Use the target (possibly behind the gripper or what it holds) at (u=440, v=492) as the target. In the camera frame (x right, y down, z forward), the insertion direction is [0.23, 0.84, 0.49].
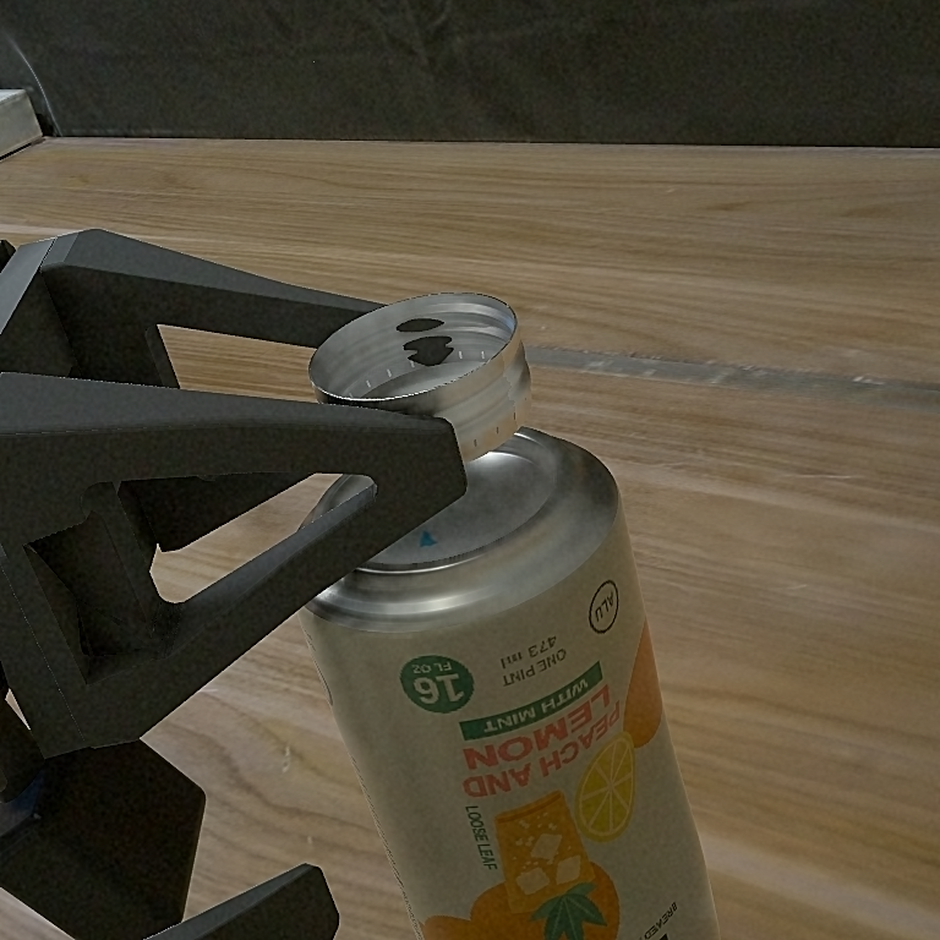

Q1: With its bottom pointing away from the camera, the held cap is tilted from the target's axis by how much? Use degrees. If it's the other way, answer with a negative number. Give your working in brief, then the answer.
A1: If it were straight, the held cap would be seen about 63° from end-on
It's seen about 61° from end-on
Its back end leans 63 - 61 = 2° nearer to the camera, so its bottom points further from the camera
Answer: 2

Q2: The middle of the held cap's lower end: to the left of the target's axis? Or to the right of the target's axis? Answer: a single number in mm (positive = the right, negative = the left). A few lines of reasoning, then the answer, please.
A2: Bottom at (434, 423), target at (440, 492)
Gap along the axis ≈ 14.9 mm
Pushed straight in, it lands at (454, 490)
Its miss has a component of 13.8 px to the right
Scale that way ≈ 5.27 px/mm
Offset = 13.8 / 5.27 = 2.6 mm
Answer: 2.6

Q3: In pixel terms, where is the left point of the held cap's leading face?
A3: (338, 451)

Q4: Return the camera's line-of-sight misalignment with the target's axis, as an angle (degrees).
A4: 60°

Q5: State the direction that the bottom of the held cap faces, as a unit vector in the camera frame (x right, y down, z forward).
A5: [0.23, 0.83, 0.51]
